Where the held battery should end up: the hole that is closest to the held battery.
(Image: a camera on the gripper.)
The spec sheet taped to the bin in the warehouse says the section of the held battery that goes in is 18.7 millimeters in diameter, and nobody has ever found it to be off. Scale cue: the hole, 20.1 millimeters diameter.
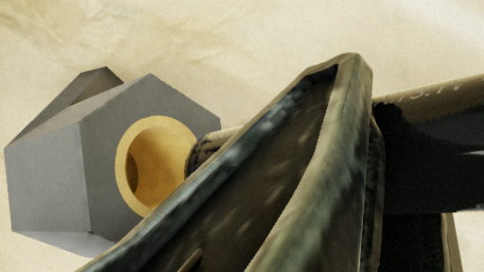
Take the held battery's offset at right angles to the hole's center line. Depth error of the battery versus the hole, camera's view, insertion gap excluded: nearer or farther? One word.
farther

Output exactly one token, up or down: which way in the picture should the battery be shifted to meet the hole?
up

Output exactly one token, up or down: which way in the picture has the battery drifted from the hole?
down
